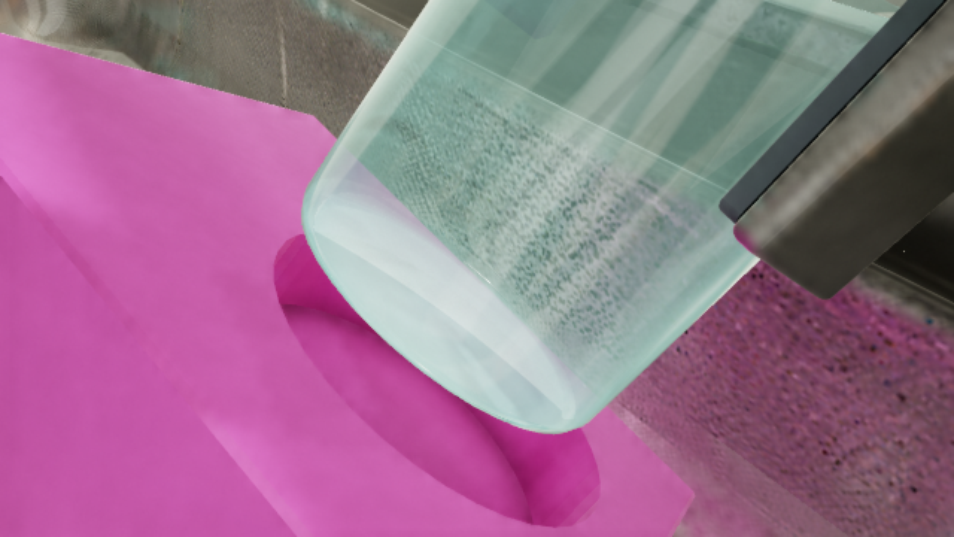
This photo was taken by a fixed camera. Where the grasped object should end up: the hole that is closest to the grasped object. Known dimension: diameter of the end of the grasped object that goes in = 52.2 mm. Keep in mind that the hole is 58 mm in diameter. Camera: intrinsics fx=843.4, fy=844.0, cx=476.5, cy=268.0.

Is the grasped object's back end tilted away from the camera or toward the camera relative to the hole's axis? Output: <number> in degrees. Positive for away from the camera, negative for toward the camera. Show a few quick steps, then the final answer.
Leading end at (444, 308)
50 mm back along its center line: (683, 21)
If it were straight, that would be at (683, 21)
The difference has a component of 0.4 px away from the camera
At about 0.76 px/mm, that's 0.4 / 0.76 = 0.5 mm
Its back end leans asin(0.5 / 50) = 1° that way, so its leading end points toward the camera
Final answer: 1
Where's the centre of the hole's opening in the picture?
(446, 364)
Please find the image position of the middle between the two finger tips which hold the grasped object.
(613, 104)
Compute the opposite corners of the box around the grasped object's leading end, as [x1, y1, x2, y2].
[296, 195, 578, 439]
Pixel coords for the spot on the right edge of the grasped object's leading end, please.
(577, 422)
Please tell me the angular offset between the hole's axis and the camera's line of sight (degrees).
68°
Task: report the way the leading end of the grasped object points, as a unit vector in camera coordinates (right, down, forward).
[-0.62, 0.74, 0.26]
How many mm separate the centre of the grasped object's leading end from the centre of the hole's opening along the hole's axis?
6.6 mm
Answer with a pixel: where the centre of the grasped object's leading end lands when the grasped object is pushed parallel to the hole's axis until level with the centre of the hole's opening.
(416, 341)
